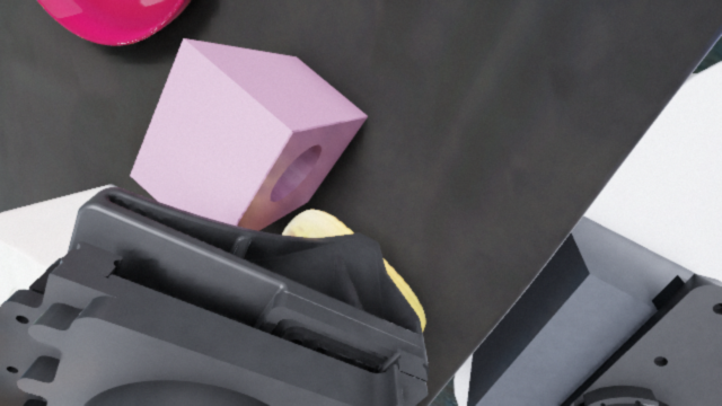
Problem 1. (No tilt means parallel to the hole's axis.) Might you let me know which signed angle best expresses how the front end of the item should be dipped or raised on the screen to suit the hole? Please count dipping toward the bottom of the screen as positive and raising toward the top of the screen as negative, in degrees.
-2°
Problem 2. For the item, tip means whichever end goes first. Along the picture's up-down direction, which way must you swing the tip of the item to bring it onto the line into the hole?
Upward
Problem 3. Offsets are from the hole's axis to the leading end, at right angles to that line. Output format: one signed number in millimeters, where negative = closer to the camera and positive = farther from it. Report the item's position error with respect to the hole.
5.4
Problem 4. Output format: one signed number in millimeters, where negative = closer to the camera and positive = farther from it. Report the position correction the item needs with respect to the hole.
-5.4
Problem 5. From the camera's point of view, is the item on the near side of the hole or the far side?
The far side.
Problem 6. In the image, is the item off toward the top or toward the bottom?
Bottom
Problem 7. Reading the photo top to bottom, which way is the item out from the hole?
Toward the bottom
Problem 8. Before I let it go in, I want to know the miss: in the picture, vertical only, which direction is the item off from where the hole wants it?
Down
